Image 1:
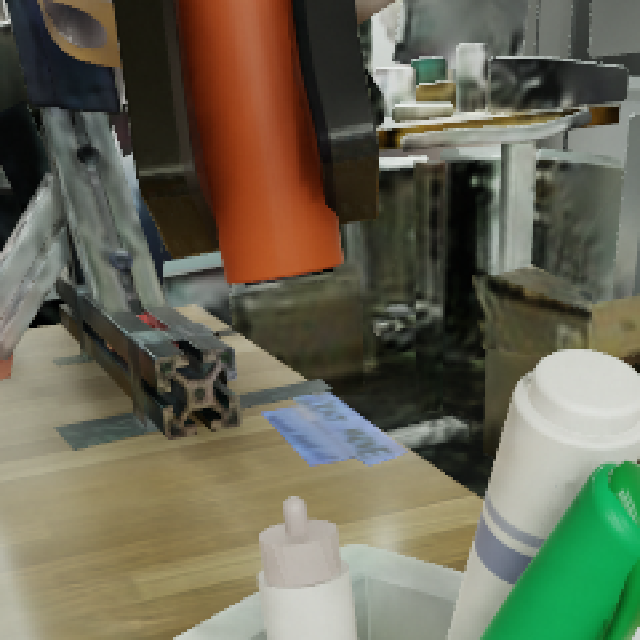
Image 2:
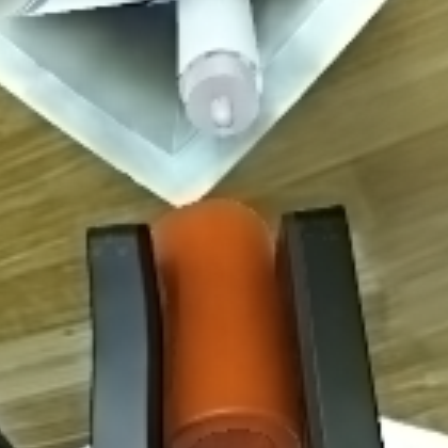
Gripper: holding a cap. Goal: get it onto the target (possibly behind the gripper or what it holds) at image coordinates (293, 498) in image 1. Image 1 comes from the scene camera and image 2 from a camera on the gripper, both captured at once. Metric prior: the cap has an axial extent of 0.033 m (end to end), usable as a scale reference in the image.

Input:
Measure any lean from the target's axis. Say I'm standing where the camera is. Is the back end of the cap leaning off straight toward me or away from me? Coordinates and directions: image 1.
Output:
Away
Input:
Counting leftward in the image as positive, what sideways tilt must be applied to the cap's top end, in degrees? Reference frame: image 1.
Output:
-5.3°
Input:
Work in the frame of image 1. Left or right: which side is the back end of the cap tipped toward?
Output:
Left
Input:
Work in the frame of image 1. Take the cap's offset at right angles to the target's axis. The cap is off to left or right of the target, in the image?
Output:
Right
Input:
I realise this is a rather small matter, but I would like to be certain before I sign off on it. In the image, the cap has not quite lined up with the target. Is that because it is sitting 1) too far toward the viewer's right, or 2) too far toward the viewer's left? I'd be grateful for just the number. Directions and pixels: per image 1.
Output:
1
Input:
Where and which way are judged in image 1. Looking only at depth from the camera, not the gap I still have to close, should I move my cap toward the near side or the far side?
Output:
Toward the near side.
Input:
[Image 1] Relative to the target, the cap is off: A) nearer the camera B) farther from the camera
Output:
B
